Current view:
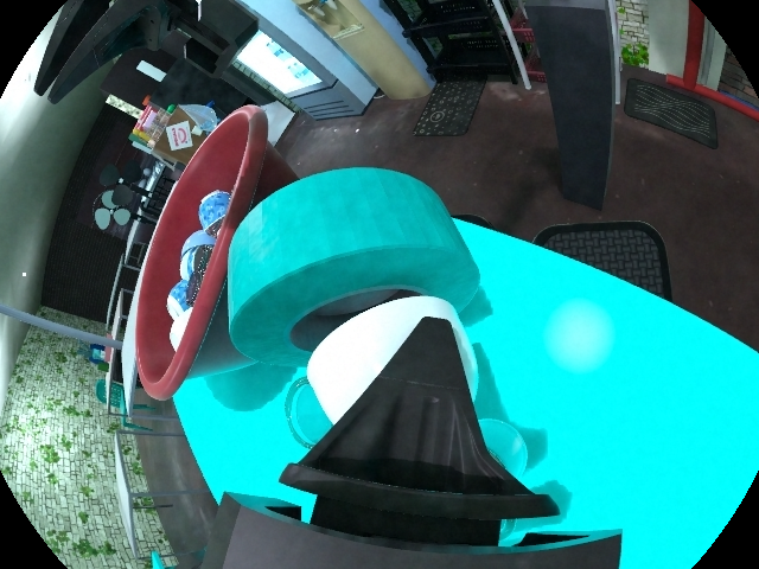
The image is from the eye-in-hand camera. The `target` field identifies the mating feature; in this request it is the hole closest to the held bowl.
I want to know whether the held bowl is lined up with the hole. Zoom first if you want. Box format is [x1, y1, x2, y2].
[220, 100, 580, 460]
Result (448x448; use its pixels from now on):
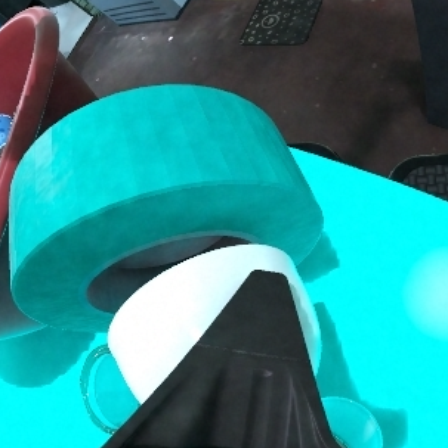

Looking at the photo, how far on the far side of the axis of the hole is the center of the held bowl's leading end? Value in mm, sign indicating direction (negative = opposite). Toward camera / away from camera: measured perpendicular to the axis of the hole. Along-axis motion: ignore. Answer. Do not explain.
-15.9

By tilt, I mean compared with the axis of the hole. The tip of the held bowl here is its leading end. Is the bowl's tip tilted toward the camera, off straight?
No.

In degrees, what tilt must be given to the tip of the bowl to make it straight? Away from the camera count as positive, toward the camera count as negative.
-13°

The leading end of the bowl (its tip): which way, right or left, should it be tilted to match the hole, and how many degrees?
Right, 8°
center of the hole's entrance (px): (175, 282)
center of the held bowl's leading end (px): (206, 315)
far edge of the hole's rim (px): (184, 306)
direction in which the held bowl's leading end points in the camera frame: [-0.38, -0.67, 0.64]
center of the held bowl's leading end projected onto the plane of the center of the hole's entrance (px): (190, 264)
